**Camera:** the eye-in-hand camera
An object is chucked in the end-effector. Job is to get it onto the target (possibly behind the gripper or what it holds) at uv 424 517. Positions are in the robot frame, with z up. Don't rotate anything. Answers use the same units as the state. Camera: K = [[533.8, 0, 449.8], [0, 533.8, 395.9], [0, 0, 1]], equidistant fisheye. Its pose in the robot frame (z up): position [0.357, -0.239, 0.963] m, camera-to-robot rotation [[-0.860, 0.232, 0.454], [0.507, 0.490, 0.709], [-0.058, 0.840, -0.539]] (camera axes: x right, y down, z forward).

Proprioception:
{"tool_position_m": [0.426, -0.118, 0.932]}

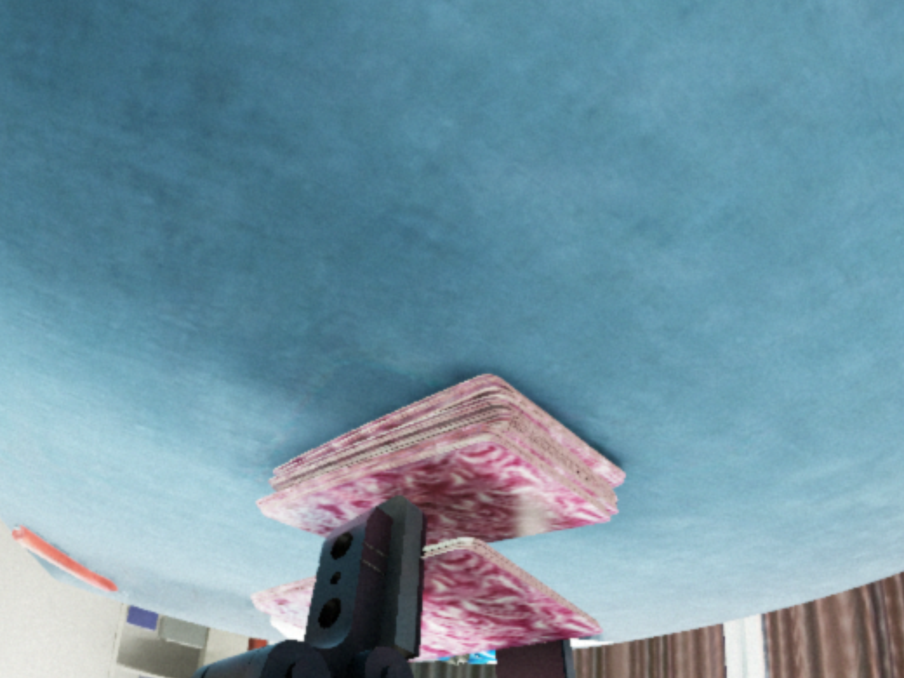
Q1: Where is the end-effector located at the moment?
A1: [0.426, -0.118, 0.932]
